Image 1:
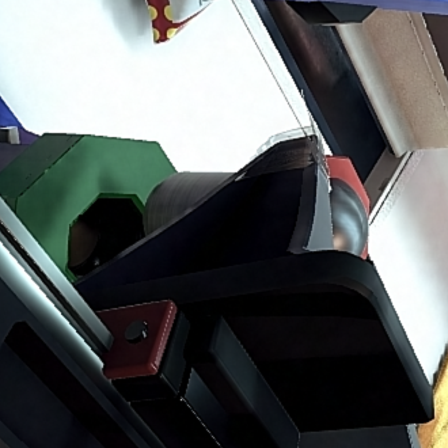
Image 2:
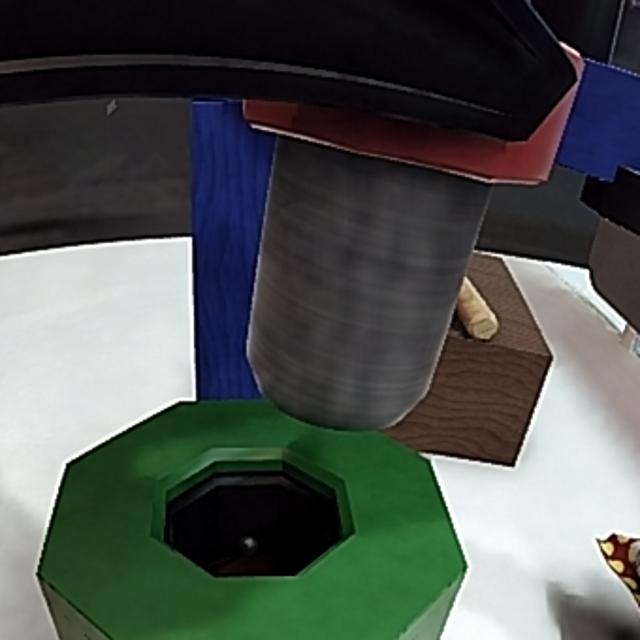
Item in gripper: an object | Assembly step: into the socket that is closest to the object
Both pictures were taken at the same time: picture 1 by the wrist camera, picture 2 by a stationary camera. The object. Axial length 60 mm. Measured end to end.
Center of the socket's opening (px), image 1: (113, 244)
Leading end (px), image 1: (171, 216)
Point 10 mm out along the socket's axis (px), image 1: (134, 250)
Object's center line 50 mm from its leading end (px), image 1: (322, 227)
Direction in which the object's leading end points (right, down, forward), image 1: [-0.78, 0.03, 0.63]
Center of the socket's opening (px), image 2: (252, 505)
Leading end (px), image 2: (332, 391)
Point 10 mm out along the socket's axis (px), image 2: (253, 452)
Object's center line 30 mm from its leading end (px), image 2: (379, 186)
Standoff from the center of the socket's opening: 18.3 mm
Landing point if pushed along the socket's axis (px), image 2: (320, 489)
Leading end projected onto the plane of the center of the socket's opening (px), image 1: (130, 209)

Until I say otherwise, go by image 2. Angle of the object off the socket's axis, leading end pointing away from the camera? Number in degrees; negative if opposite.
-1

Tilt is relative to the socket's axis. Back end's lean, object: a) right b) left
a

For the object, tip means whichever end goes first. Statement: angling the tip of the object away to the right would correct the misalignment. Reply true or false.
true

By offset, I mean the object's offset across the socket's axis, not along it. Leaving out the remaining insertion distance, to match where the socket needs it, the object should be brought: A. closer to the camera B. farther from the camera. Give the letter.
A

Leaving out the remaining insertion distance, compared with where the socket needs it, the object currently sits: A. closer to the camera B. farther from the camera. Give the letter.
B

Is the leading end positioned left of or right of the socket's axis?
Right
